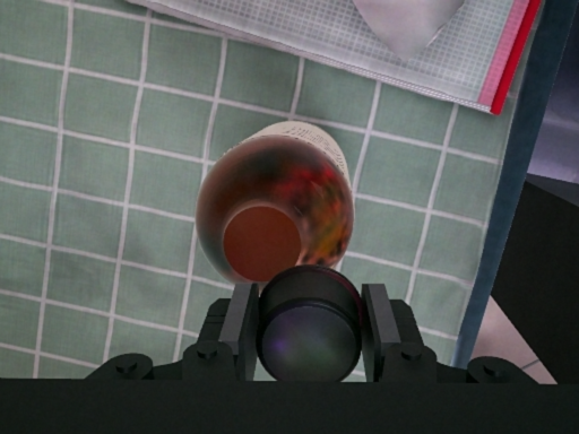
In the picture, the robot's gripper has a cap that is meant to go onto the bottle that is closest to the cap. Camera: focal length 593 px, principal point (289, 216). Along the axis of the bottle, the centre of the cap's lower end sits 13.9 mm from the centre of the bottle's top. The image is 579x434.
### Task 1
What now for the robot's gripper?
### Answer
Tilt the cap's back end 2 degrees left and 7 degrees to the near side, pivoting on its leading end. Move the cap 20.5 mm left and 13.8 mm to the near side. Then push it straight on.
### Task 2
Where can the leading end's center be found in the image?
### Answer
(310, 312)
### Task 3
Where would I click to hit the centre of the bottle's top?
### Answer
(261, 244)
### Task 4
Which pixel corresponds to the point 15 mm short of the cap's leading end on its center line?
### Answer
(308, 337)
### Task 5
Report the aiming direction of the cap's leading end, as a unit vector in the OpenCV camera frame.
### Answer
[0.06, -0.33, 0.94]
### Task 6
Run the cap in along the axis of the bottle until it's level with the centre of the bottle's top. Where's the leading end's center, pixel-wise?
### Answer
(311, 297)
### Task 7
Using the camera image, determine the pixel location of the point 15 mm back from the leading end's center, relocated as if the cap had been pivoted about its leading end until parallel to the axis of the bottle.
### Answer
(308, 331)
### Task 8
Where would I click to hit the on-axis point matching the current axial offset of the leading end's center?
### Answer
(256, 256)
